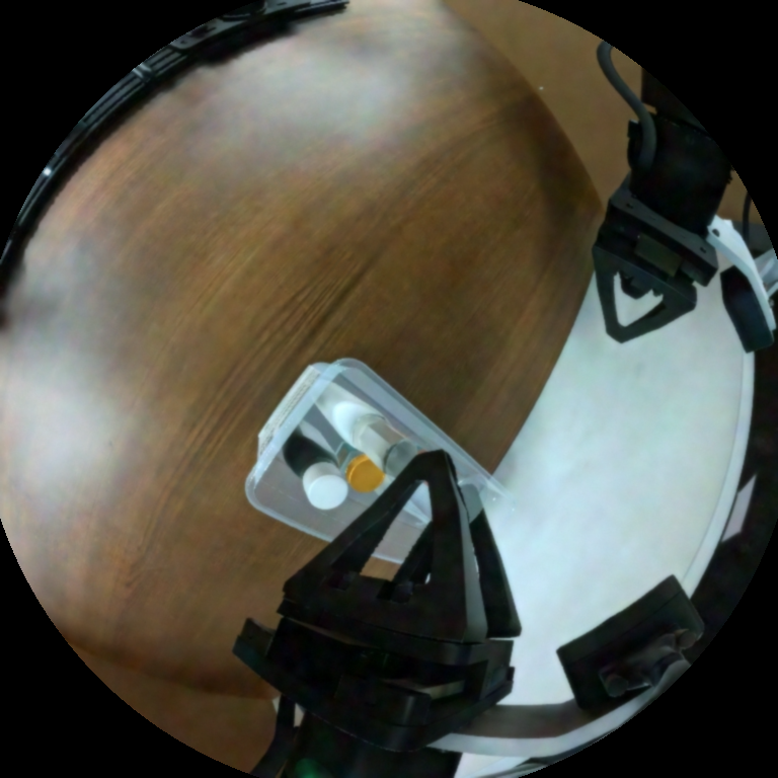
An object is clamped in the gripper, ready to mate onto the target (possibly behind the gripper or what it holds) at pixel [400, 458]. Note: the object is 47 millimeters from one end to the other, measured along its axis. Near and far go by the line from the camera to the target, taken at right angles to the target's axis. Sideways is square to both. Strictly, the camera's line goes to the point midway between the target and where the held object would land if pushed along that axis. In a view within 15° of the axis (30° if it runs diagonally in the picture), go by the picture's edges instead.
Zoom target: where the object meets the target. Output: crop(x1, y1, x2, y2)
crop(350, 390, 460, 500)
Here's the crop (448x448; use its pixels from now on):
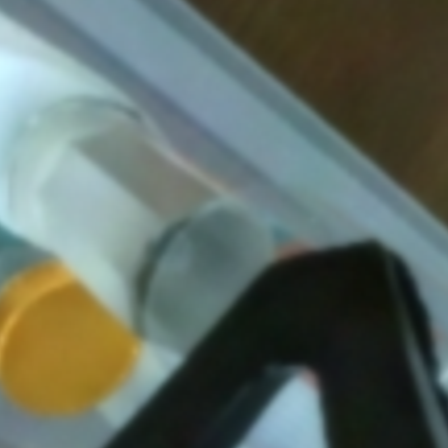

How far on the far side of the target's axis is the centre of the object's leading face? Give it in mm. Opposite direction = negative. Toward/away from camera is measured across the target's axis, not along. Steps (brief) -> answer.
Leading end at [249, 289], target at [204, 279]
Gap along the axis ≈ 12.0 mm
Pushed straight on, it lands at [206, 255]
Its miss has a component of 13.4 px closer to the camera
Scale that way ≈ 5.32 px/mm
Offset = 13.4 / 5.32 = 2.5 mm
Answer: -2.5

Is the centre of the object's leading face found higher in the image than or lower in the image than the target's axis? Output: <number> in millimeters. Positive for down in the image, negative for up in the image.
-2.9

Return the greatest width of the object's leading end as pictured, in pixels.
230 px

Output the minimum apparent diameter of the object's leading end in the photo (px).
171 px

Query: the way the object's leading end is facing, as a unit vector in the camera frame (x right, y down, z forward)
[-0.44, -0.22, 0.87]

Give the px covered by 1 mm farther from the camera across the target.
5.3
